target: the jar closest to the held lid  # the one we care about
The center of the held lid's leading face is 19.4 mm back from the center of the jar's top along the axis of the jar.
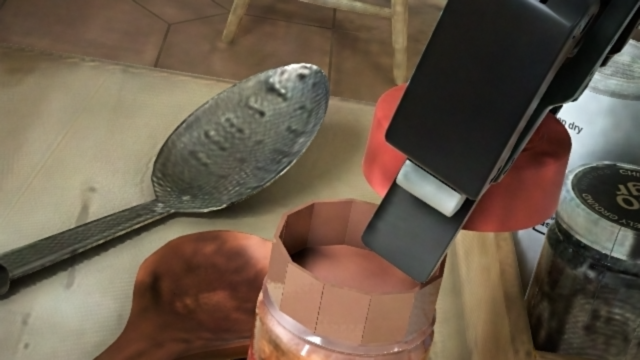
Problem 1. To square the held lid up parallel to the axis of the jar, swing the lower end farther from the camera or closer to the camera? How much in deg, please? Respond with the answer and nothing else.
farther, 1°

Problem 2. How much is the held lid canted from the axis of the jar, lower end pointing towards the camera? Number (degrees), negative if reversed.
1

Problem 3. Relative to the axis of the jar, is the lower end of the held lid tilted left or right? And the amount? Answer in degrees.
right, 1°

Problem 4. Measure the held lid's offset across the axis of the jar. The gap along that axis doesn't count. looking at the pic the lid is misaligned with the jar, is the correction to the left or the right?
to the left

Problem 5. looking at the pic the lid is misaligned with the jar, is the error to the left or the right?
to the right

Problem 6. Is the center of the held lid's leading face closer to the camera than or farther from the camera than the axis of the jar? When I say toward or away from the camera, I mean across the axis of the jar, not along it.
farther

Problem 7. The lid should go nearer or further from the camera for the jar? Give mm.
Nearer, 13.7 mm.

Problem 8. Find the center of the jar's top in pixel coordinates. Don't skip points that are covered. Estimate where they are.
(361, 244)

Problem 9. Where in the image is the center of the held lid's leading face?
(460, 181)

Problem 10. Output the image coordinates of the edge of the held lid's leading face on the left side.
(362, 160)

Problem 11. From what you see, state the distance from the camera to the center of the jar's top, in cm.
38.1 cm

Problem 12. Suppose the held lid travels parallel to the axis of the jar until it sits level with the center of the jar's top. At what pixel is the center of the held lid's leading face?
(445, 238)
